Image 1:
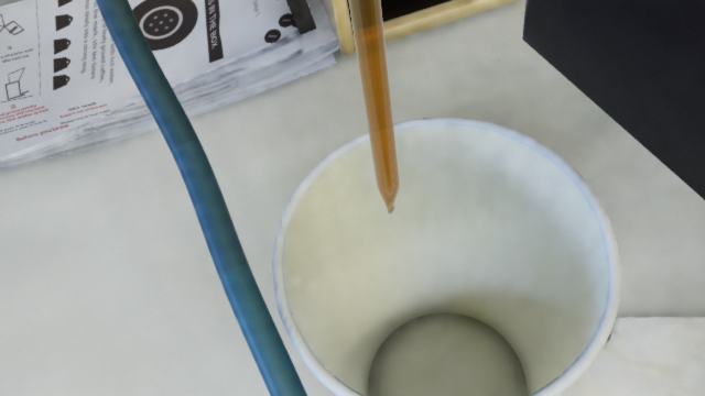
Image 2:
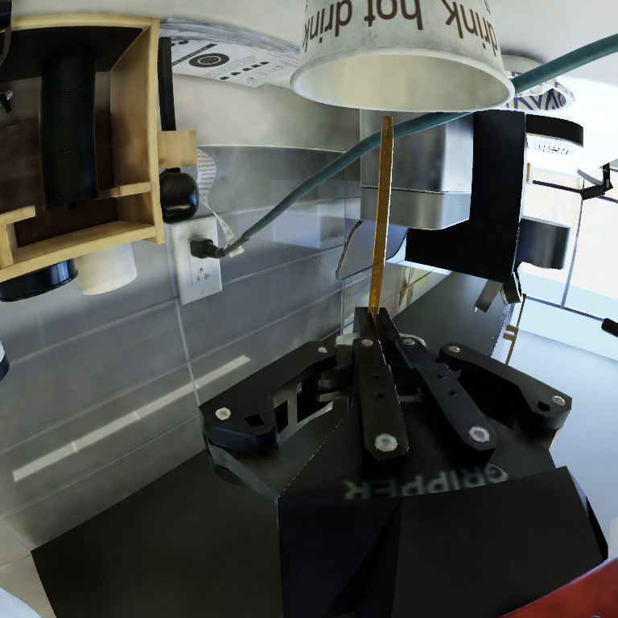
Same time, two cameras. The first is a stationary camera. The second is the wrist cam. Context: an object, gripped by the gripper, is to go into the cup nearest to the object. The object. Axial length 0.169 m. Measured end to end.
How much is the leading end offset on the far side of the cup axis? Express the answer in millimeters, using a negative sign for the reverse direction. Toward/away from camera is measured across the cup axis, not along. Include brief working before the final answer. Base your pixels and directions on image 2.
Image 2: leading end at (387, 116), cup at (402, 90)
Image 1: leading end at (391, 207), cup at (439, 250)
Let g be the gap along the axis, d the offset away from image 2's camera, and s the offset to the right in image 2
s ≈ -6.2 mm
In image 2 it looks 12.2 mm out along the axis: 0.96 g + 0.27 d + 0.01 s = 12.2
In image 1 it looks -11.6 mm across the axis (right is positive): -0.99 d - 0.11 s = -11.6
Solving: g = 9.3 mm, d = 12.4 mm
=> 12.4
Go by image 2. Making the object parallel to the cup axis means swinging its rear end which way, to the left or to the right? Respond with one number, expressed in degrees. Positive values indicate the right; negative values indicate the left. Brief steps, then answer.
Leading end at (387, 116)
50 mm back along its center line: (381, 224)
If it were straight, that would be at (385, 224)
The difference has a component of 4.0 px to the left
At about 2.18 px/mm, that's 4.0 / 2.18 = 1.8 mm
Its rear end leans asin(1.8 / 50) = 2° that way, so its leading end points to the right
=> 2
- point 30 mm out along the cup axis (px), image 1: (436, 183)
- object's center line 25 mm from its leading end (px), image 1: (383, 143)
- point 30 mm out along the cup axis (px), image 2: (402, 160)
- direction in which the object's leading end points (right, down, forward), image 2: [0.02, -0.91, -0.41]
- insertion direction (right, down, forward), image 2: [-0.01, -0.91, -0.41]
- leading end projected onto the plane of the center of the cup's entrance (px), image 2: (387, 97)
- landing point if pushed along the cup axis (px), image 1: (393, 226)
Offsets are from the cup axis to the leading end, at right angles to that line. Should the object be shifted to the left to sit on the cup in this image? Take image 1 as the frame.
No
